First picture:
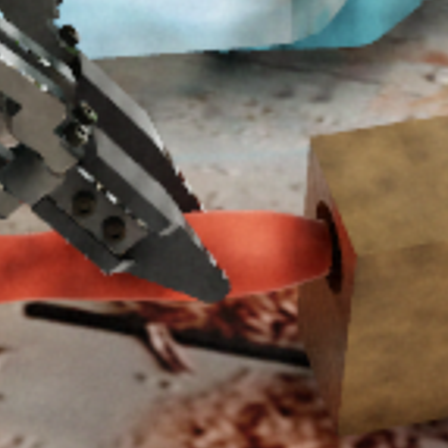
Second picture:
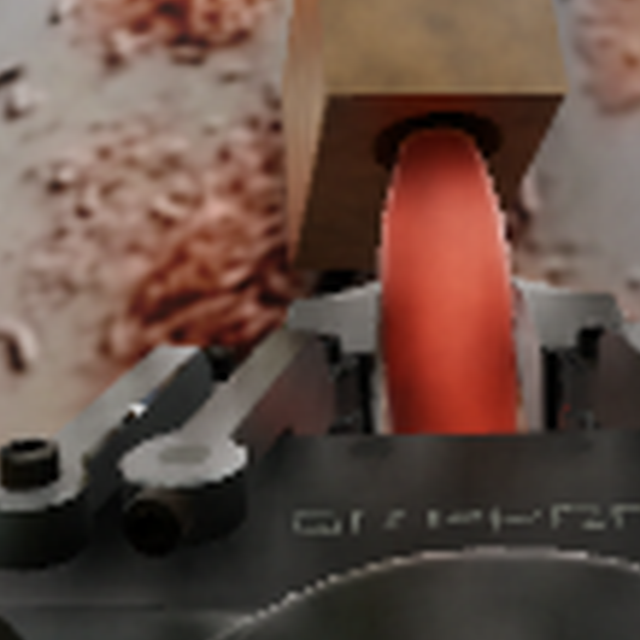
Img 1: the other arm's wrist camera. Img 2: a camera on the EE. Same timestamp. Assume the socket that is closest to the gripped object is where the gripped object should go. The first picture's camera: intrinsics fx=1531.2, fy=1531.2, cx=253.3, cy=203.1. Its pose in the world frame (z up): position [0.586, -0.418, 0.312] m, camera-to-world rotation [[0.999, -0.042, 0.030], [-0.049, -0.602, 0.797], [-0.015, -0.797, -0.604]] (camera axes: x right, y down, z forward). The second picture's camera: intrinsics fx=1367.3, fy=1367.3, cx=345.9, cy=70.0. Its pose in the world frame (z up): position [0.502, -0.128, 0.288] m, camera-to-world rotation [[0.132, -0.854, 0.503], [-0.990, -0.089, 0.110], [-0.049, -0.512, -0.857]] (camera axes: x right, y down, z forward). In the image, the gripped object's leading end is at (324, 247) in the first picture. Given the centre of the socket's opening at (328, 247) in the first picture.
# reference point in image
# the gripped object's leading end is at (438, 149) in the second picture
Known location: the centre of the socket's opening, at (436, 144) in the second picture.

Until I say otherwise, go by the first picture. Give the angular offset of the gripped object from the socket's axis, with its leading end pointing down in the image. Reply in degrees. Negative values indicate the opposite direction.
6

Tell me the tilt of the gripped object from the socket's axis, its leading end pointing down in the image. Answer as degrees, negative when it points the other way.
6

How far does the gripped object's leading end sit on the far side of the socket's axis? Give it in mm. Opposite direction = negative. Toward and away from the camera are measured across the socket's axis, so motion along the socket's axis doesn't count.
0

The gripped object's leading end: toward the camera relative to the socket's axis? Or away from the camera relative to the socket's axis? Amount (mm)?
0 mm

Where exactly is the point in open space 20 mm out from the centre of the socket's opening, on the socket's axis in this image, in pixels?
(252, 260)

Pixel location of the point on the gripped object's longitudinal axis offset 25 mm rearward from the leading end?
(227, 253)

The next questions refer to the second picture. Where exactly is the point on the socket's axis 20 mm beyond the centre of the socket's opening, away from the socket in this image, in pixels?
(449, 247)

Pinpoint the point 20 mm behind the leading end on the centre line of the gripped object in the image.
(443, 248)

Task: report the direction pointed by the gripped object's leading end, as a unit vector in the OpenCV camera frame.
[-0.01, -0.81, 0.58]

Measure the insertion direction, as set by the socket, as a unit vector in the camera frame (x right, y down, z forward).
[-0.07, -0.85, 0.51]

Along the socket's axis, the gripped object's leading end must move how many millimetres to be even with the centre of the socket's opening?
1 mm

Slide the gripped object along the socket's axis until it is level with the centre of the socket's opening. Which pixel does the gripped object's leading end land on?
(437, 143)

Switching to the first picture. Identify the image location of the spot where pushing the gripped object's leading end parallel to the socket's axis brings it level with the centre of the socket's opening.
(329, 246)
